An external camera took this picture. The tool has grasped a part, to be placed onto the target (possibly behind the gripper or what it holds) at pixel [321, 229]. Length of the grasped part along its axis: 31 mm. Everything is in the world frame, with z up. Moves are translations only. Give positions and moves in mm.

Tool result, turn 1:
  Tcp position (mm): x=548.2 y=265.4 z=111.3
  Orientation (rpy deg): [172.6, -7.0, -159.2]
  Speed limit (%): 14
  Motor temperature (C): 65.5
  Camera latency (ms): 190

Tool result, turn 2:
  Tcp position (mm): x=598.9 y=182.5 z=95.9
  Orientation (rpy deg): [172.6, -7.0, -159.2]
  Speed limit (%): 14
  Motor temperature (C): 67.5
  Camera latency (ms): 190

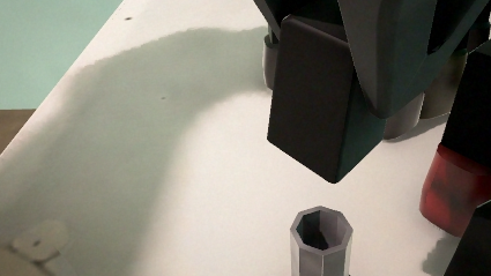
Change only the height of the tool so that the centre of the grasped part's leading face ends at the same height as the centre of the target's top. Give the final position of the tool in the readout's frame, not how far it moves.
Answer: x=598.9 y=182.5 z=74.1

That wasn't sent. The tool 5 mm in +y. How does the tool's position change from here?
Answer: x=0.0 y=5.0 z=0.0
